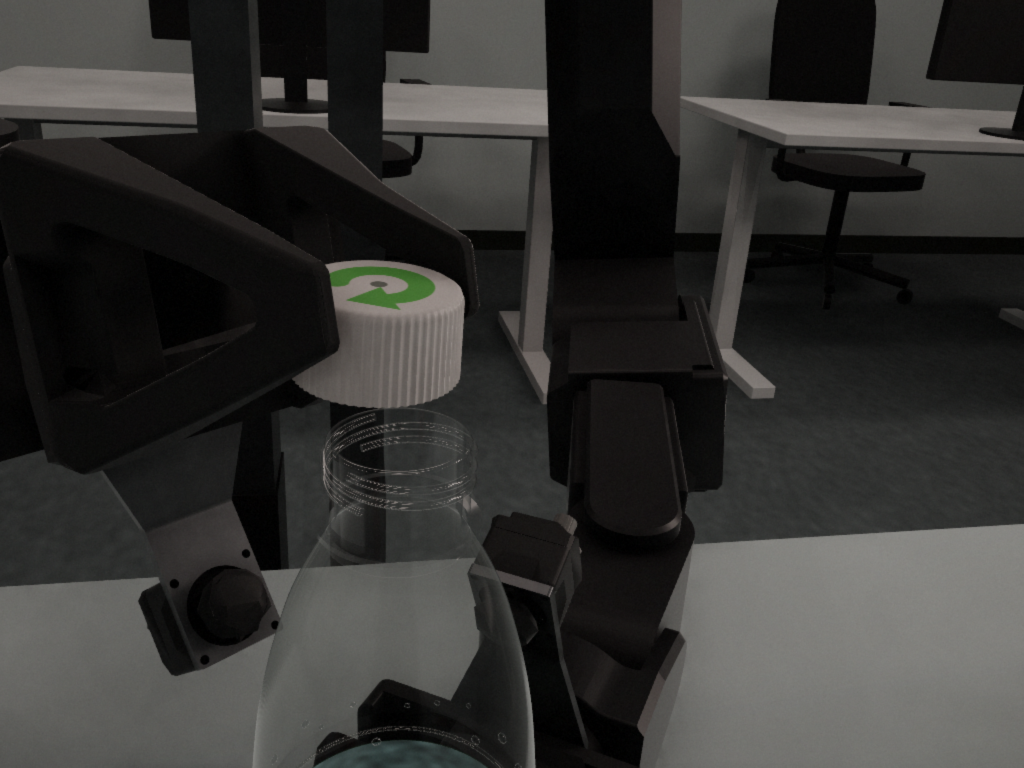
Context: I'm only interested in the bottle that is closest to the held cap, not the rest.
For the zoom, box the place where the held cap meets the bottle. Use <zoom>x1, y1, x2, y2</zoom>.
<zoom>200, 230, 500, 530</zoom>
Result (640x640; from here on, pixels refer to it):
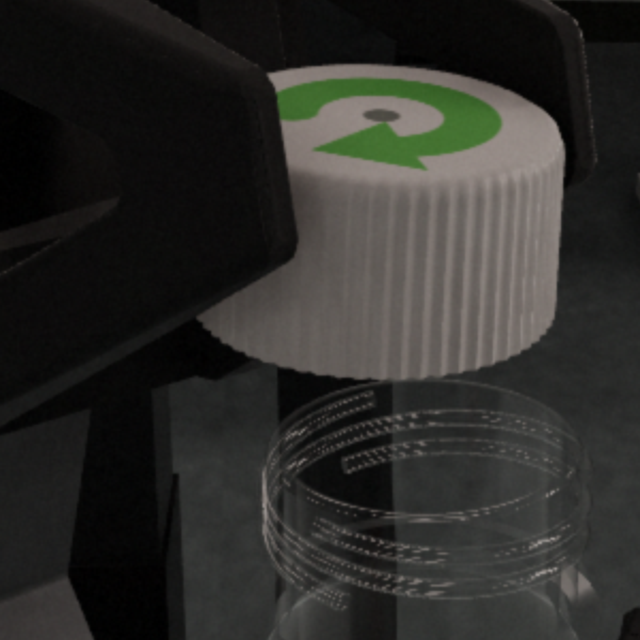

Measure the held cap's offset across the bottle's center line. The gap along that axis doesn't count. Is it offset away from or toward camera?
Away

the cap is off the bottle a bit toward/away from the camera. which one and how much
away, 7.7 mm

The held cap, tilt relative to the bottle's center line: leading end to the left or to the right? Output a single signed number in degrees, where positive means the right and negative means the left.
-2

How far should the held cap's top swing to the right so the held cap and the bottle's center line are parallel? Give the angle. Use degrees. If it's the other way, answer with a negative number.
-2

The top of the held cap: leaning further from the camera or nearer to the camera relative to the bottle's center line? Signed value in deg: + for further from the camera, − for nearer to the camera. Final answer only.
-1

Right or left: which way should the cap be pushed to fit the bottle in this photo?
It should be pushed to the right.

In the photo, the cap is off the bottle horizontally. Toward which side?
The left side
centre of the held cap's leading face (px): [375, 299]
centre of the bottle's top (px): [426, 442]
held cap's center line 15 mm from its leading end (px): [381, 138]
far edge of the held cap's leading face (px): [378, 231]
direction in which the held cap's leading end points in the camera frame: [-0.09, 0.90, 0.42]
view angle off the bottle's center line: 63°
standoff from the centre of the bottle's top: 10.2 mm
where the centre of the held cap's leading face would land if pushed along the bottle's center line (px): [375, 403]
